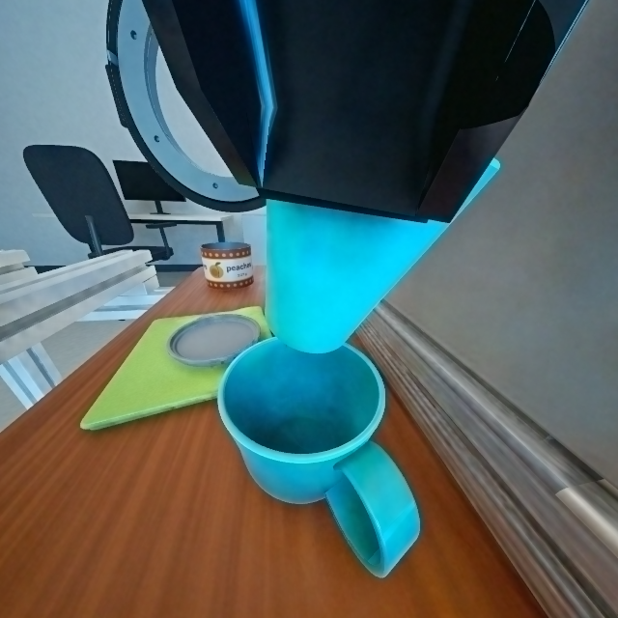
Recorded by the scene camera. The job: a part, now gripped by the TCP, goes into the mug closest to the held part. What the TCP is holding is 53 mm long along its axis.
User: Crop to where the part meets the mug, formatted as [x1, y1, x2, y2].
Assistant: [80, 180, 460, 560]
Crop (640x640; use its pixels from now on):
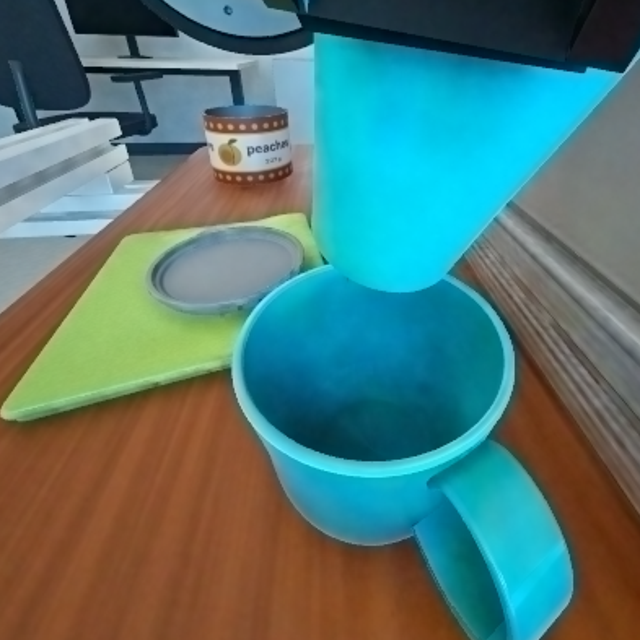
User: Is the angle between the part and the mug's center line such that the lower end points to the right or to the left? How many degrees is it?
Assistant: 14 deg left
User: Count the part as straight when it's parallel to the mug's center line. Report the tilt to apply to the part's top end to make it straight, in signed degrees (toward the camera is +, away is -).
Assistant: -17°
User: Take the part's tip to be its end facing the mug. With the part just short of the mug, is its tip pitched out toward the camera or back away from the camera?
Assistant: Back away from the camera
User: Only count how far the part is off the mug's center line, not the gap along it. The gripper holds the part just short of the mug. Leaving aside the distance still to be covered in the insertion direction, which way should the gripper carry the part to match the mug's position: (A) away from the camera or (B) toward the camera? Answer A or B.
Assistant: B
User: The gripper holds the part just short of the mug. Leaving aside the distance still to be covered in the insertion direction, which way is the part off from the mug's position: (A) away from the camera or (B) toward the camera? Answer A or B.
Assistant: A
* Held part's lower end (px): (384, 233)
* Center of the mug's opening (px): (375, 328)
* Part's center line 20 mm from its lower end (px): (414, 155)
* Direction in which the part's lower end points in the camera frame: [-0.26, 0.70, 0.66]
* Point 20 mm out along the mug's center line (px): (377, 249)
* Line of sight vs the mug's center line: 47 deg
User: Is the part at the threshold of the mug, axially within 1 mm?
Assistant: No
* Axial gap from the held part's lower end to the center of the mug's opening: 20.4 mm
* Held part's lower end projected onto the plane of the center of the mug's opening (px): (381, 311)
